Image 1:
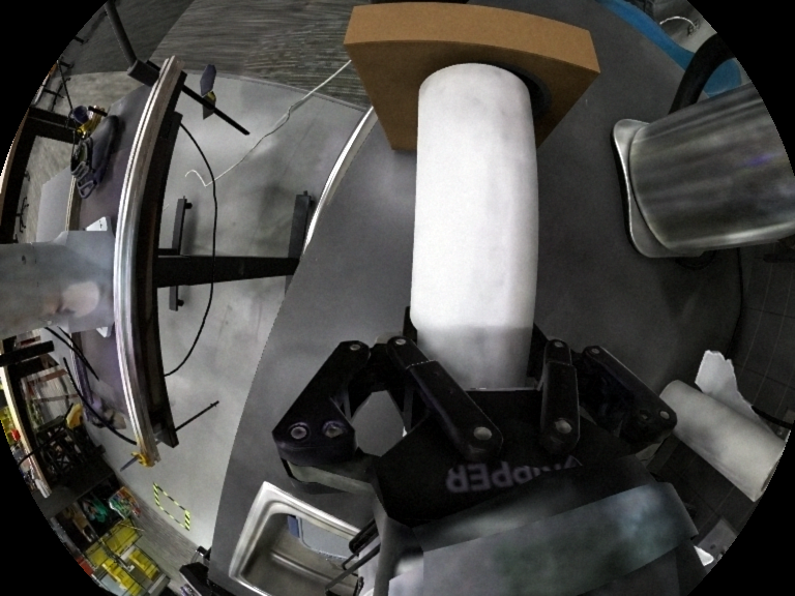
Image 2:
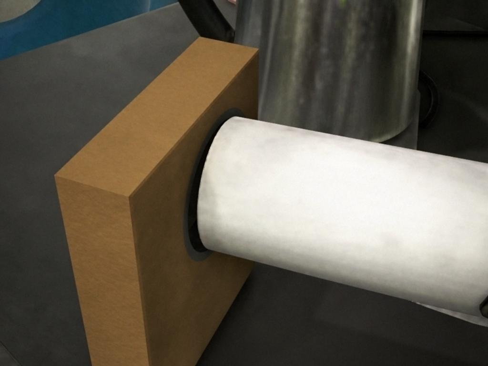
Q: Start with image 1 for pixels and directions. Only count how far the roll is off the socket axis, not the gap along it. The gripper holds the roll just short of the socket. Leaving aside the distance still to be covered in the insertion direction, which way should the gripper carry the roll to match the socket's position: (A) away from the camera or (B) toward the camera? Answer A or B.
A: A
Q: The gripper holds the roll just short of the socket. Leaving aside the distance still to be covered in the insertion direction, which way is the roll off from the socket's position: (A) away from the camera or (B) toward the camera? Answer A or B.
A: B
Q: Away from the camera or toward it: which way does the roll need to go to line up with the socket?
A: away
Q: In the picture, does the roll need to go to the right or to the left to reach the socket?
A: It needs to go to the right.
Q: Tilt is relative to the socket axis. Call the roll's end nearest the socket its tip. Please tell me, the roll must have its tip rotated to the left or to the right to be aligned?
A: To the right.
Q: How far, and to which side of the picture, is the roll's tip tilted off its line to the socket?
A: 3° to the left
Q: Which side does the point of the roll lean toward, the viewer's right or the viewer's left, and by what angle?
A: The viewer's left, 3°
